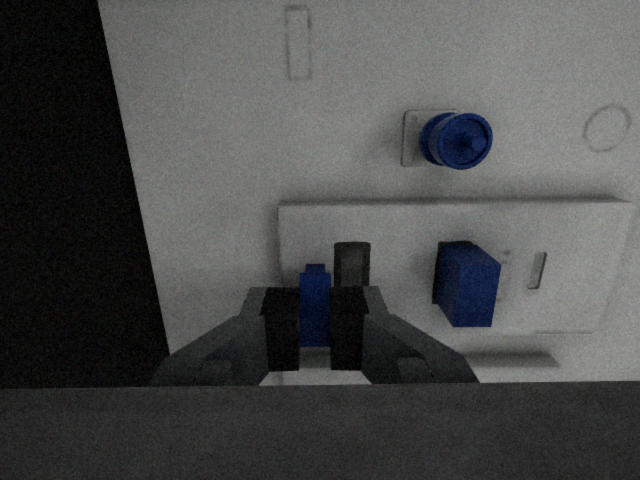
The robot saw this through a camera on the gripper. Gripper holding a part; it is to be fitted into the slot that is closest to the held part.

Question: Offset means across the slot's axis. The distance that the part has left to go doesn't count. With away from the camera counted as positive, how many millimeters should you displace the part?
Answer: -4.0 mm
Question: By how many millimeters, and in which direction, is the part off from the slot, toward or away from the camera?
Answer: 4.0 mm away from the camera
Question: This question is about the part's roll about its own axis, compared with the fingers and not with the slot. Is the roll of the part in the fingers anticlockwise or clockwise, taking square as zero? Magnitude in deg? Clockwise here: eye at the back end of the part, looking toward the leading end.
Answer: Clockwise, 0.6°
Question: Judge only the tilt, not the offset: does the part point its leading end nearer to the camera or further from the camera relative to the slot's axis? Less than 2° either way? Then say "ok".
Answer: ok
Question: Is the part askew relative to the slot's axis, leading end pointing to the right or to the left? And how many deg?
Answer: Left, 1.1°
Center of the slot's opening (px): [351, 274]
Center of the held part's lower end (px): [315, 287]
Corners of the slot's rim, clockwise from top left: [341, 248], [363, 248], [361, 299], [340, 299]
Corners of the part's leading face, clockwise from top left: [305, 263], [325, 263], [324, 309], [306, 309]
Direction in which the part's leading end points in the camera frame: [-0.01, -0.35, 0.94]
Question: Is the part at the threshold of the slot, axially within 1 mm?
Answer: Yes
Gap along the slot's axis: 0.5 mm
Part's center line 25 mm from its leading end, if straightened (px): [312, 328]
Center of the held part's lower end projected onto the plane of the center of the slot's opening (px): [315, 286]
